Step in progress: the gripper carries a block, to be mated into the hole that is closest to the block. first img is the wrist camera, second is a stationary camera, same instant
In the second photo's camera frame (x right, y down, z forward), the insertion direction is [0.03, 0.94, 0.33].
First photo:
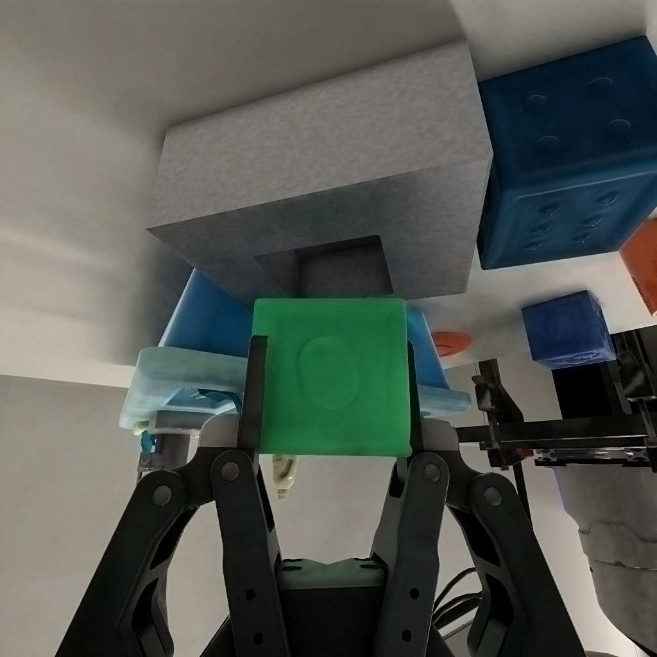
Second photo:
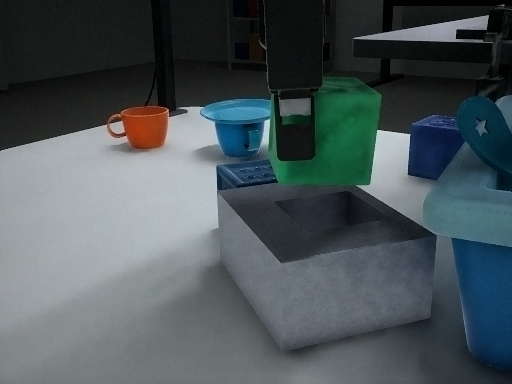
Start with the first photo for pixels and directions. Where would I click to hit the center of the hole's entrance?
(330, 277)

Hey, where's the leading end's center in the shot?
(331, 319)

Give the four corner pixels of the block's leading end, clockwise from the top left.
(253, 296), (406, 296), (387, 336), (280, 335)

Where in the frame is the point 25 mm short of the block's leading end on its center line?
(330, 377)

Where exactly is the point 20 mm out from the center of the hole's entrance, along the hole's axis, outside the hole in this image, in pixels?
(330, 315)

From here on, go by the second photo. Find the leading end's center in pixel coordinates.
(315, 170)

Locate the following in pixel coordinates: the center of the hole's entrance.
(329, 209)

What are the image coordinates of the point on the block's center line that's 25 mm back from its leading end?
(319, 131)

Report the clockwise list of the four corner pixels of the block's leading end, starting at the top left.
(267, 156), (348, 158), (370, 186), (278, 185)

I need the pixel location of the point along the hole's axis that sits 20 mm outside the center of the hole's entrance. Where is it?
(330, 179)

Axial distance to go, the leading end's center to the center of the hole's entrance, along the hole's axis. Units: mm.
26.0 mm

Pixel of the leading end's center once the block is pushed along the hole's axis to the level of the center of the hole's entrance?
(315, 210)

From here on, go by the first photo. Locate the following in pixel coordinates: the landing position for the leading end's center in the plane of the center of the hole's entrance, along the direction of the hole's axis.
(331, 267)

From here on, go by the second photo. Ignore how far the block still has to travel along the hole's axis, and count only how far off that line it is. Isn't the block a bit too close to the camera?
Yes

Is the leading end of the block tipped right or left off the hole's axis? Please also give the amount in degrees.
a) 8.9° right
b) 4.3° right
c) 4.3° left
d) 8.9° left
c

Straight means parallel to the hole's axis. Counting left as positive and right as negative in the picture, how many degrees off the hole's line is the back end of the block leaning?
-4.3°

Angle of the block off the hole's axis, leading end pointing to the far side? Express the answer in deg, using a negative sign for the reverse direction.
0.6

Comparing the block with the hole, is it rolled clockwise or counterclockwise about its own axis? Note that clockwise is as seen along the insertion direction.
Clockwise

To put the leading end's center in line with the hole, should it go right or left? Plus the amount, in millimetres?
Right, 8.8 mm

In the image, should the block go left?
No

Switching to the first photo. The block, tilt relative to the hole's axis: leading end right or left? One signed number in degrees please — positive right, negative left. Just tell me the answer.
1.3

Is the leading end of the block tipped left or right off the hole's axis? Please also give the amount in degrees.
Right, 1.3°
